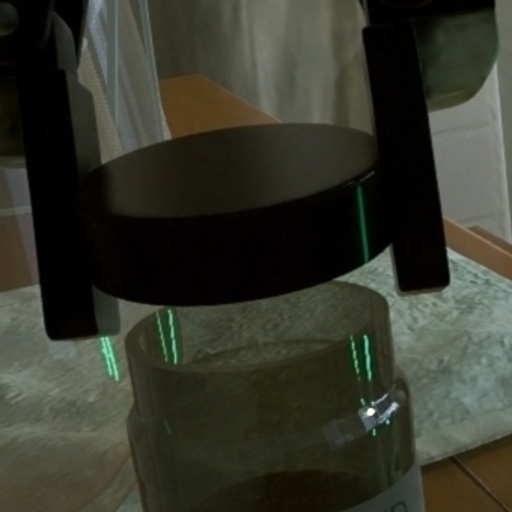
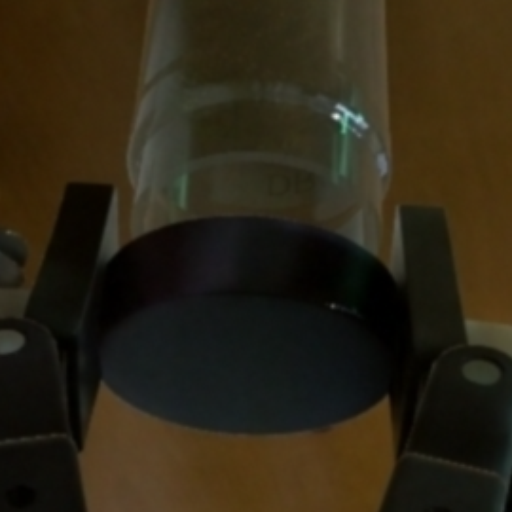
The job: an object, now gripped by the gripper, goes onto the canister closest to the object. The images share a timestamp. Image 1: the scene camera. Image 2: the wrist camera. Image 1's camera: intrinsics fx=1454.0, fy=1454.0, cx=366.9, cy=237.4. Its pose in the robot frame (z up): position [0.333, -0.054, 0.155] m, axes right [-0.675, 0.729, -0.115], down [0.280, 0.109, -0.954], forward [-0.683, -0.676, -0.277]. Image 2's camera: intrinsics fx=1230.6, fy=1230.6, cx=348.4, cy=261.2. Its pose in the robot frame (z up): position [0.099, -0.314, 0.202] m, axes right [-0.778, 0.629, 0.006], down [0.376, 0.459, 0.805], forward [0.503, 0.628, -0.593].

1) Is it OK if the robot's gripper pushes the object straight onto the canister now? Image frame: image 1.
No. Swing the object's tail end 3° away from the viewer, pivoting on its leading end. Then push it straight on.
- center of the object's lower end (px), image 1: x=243, y=246
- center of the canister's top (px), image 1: x=257, y=321
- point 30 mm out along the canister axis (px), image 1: x=228, y=119
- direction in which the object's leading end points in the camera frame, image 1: [0.12, 0.94, 0.33]
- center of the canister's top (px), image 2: x=256, y=234
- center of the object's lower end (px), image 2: x=250, y=299
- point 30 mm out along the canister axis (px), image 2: x=248, y=406
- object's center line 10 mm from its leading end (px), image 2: x=247, y=359
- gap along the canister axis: 11.7 mm
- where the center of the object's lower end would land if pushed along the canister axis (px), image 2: x=253, y=237
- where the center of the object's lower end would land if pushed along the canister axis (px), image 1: x=254, y=323
